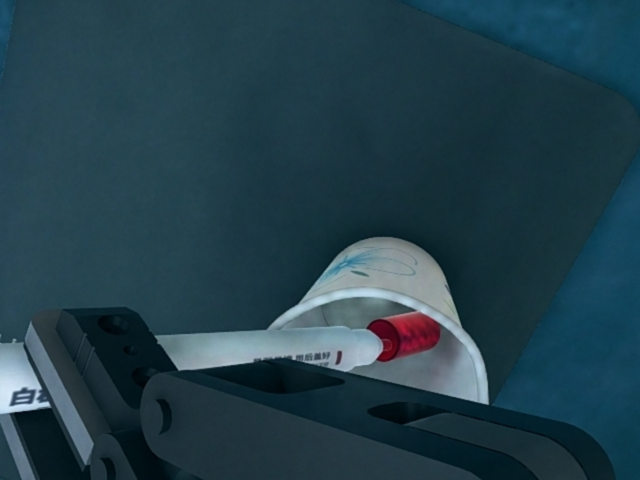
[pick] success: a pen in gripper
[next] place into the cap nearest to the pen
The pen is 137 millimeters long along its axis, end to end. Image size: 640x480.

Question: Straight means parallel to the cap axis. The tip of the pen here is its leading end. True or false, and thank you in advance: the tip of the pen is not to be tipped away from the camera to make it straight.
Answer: False
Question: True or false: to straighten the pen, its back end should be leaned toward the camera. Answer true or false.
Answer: true
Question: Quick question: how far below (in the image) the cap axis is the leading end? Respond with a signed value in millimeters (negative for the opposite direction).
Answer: 2.1
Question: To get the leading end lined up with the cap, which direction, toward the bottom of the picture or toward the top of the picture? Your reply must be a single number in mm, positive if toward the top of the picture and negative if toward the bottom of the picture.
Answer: 2.1
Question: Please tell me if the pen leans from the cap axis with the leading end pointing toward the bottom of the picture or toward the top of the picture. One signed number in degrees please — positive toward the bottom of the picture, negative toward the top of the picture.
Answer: 6
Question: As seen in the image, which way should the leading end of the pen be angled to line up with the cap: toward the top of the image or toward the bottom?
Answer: top
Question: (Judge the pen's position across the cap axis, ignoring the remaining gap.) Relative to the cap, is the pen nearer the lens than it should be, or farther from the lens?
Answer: Nearer
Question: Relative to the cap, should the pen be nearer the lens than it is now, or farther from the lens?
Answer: Farther
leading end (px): (389, 344)
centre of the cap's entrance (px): (381, 340)
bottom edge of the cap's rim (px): (386, 359)
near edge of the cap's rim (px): (396, 336)
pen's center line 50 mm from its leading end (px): (283, 353)
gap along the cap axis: 4.3 mm
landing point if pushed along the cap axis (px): (395, 343)
